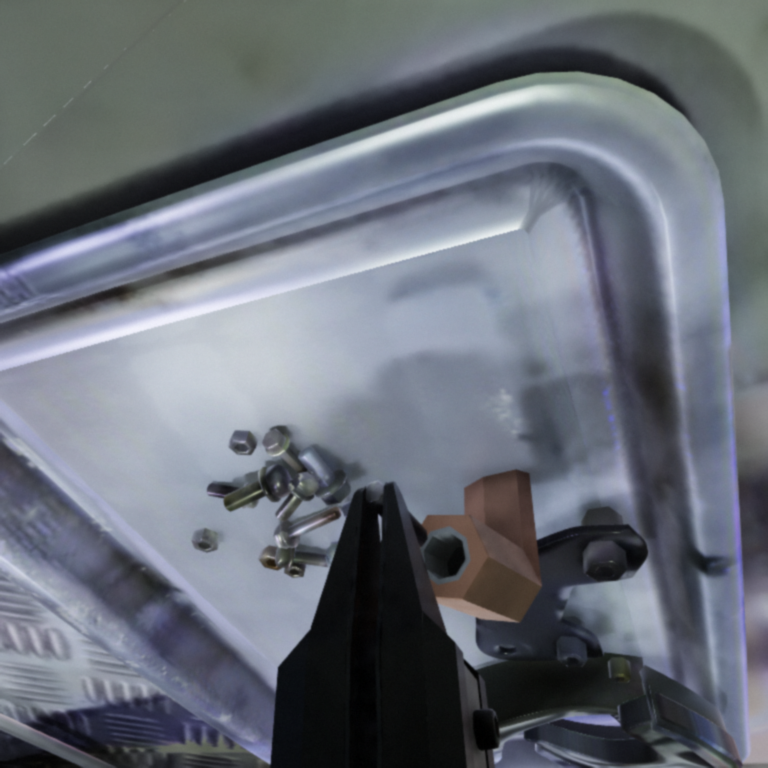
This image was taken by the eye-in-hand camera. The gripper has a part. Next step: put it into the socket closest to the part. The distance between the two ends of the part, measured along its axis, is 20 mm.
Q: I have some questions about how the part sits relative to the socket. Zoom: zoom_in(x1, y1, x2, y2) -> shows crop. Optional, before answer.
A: zoom_in(350, 430, 510, 590)
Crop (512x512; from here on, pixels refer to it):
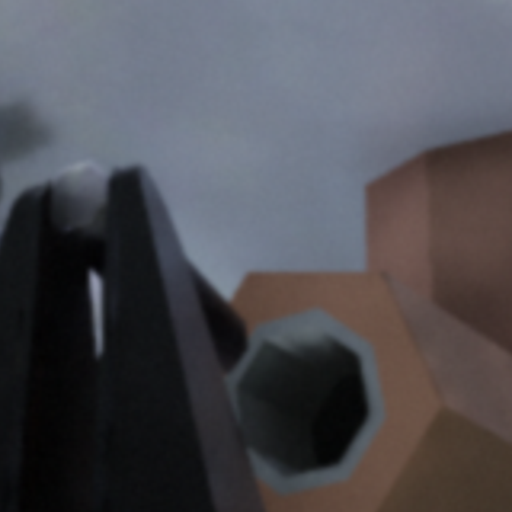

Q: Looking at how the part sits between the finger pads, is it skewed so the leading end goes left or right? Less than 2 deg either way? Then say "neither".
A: Right

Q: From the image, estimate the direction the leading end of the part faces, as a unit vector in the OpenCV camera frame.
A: [0.45, 0.60, 0.66]

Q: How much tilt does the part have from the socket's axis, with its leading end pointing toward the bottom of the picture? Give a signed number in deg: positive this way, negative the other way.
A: 11

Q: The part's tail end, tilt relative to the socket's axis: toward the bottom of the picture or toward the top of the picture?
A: Up

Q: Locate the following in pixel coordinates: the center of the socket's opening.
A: (301, 400)

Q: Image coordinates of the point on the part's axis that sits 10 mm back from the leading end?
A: (149, 274)

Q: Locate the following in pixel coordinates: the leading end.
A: (217, 345)

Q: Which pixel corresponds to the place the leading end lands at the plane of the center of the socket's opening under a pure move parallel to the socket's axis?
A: (251, 362)

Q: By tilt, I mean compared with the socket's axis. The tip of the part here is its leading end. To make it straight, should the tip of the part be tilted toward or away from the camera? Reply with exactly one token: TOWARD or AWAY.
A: AWAY

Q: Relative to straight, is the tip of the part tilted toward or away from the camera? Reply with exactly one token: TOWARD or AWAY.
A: TOWARD

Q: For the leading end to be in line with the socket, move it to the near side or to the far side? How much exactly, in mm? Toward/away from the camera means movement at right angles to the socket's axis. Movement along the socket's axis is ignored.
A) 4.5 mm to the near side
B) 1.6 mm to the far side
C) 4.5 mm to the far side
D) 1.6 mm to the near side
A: A

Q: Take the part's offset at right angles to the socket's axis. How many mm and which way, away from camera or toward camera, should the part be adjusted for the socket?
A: 4.5 mm toward the camera.

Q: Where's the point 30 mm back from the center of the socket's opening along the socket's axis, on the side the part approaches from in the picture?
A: (65, 282)

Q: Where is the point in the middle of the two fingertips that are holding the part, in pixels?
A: (97, 160)

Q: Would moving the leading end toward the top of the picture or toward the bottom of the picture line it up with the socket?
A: Down

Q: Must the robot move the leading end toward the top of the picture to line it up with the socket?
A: No

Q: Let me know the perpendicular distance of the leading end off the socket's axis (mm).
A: 4.6 mm

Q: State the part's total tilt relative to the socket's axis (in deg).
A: 12 deg
